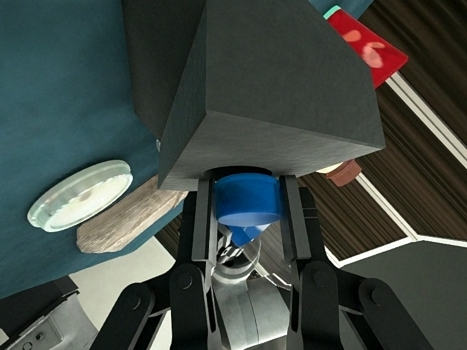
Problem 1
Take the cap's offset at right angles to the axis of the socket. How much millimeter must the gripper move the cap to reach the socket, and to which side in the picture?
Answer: 5 mm to the left

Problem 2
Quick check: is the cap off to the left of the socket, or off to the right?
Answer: It's off to the right.

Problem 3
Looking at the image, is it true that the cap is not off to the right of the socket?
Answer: No

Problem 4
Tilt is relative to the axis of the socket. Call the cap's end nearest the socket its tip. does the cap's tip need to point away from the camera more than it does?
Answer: no

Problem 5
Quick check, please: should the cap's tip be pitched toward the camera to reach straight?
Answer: Yes
